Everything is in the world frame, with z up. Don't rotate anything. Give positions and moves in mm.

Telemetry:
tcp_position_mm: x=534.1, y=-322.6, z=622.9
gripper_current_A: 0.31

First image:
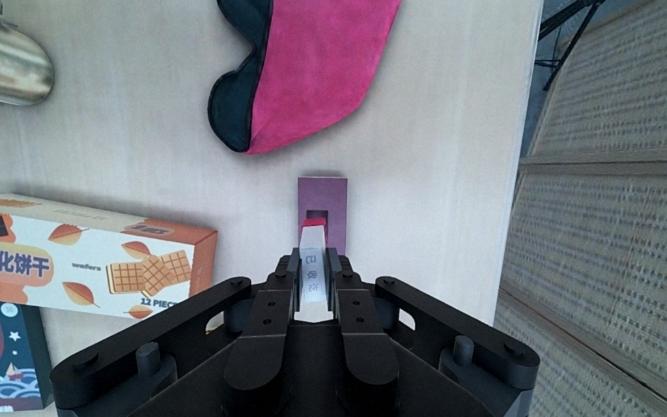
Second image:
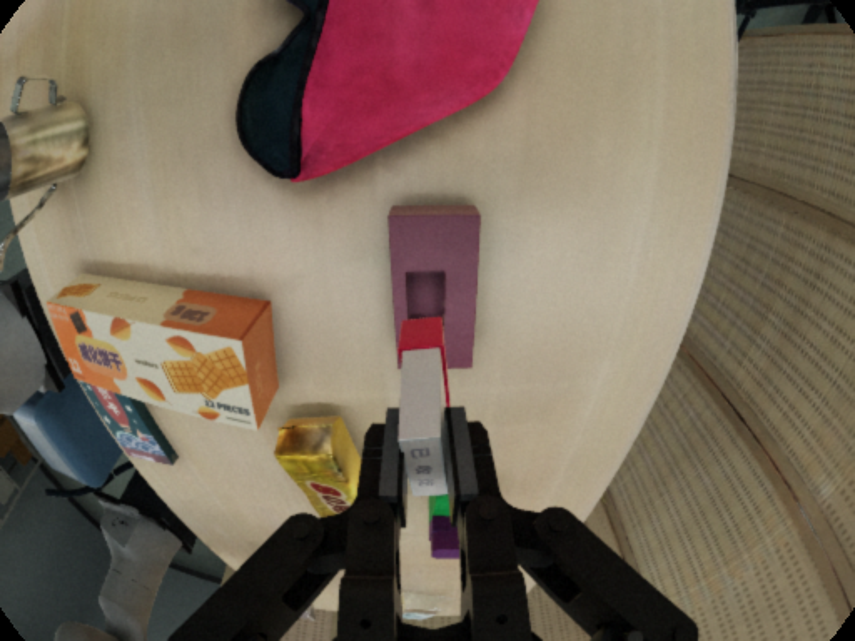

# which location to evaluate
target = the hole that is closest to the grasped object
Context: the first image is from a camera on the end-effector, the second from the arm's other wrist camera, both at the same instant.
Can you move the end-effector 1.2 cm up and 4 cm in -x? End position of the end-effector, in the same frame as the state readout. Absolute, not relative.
x=494.1, y=-322.6, z=634.9
